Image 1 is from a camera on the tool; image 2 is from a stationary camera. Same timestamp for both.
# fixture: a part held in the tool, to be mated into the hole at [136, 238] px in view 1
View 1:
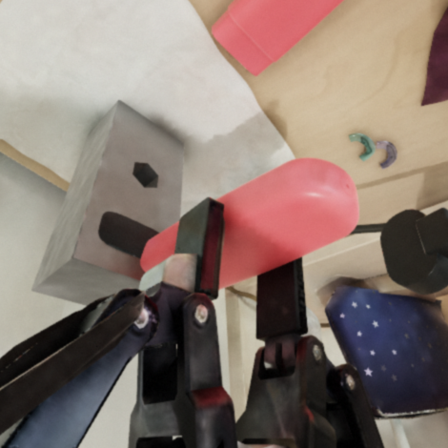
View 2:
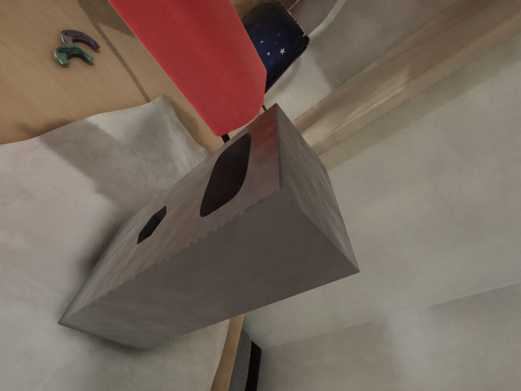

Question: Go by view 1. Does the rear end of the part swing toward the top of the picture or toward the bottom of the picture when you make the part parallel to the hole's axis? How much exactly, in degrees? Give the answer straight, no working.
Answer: 1 degree up
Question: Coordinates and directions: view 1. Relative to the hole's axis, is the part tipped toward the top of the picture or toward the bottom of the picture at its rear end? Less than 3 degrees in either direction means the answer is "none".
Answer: none
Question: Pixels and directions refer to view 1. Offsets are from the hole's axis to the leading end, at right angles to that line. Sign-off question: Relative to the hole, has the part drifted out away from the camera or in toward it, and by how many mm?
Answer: Out away from the camera, 2.7 mm
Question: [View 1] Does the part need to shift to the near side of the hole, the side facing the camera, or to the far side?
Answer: near
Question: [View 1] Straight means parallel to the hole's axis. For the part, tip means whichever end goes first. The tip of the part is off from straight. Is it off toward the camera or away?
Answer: away
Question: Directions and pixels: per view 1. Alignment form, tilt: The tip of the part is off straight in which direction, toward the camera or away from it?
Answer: The tip is off straight by 12° away from the camera.
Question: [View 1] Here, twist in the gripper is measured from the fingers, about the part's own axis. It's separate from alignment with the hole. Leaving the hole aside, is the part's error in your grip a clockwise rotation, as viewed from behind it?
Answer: Yes
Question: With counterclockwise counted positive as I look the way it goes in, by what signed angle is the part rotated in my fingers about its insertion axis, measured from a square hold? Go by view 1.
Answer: -4°
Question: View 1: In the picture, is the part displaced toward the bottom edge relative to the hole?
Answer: Yes
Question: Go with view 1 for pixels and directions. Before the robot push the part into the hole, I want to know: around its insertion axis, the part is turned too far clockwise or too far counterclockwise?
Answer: Too far clockwise
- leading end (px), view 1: (177, 267)
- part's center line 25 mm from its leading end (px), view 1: (204, 254)
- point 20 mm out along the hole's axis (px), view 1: (158, 222)
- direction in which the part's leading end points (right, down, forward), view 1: [-0.63, 0.43, 0.64]
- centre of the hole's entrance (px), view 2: (227, 169)
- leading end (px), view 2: (242, 99)
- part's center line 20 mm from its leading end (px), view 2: (209, 47)
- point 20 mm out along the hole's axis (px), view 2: (185, 128)
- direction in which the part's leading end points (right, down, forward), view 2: [0.49, 0.60, 0.63]
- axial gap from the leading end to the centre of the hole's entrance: 11.7 mm
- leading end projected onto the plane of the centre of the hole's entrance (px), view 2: (261, 122)
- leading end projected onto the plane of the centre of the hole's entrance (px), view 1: (163, 275)
